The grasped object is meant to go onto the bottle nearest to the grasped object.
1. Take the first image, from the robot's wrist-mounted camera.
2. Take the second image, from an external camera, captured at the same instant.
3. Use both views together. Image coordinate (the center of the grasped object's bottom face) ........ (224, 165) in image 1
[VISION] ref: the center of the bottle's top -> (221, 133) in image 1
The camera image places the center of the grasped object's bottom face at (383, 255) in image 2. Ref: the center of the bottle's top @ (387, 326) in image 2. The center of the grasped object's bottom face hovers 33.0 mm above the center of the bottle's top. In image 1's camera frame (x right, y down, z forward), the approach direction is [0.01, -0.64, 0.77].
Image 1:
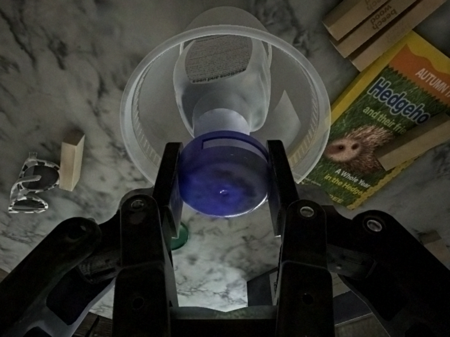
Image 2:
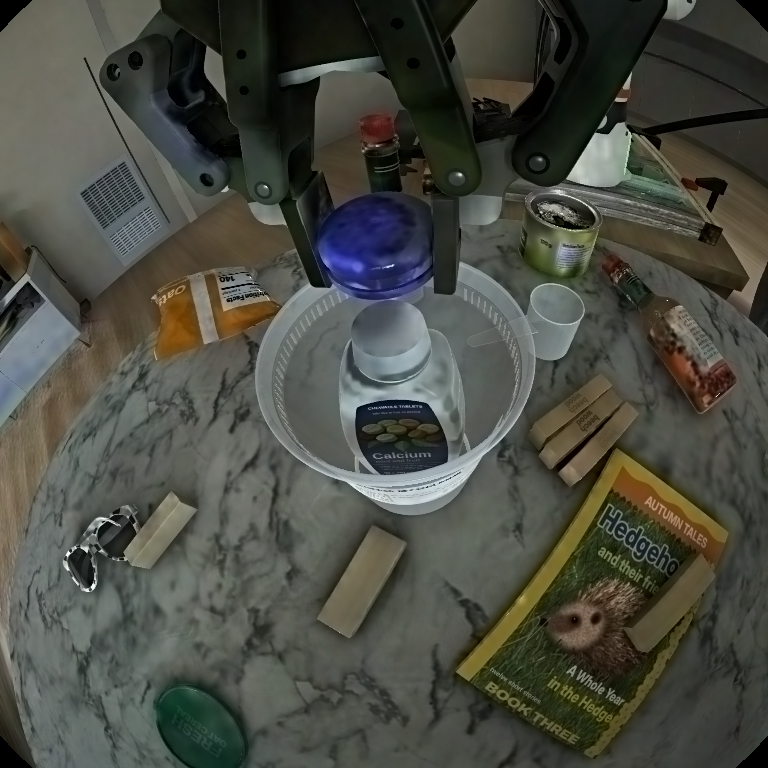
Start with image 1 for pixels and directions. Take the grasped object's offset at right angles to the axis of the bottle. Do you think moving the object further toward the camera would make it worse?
Yes

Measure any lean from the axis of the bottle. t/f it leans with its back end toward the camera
false
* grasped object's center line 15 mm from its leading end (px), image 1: (224, 192)
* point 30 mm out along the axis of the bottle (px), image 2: (376, 270)
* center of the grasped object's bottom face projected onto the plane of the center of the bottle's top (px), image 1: (225, 126)

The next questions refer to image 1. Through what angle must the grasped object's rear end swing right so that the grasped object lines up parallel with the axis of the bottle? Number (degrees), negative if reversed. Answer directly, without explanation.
0
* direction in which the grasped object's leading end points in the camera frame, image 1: [0.00, -0.71, 0.70]
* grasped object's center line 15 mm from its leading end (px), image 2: (376, 222)
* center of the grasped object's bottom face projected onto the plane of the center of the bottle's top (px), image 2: (394, 319)
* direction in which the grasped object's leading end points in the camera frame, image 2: [0.16, 0.44, 0.89]

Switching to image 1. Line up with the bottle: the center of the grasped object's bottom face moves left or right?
left
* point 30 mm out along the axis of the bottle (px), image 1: (220, 168)

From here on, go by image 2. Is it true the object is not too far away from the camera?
No

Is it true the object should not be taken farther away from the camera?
Yes
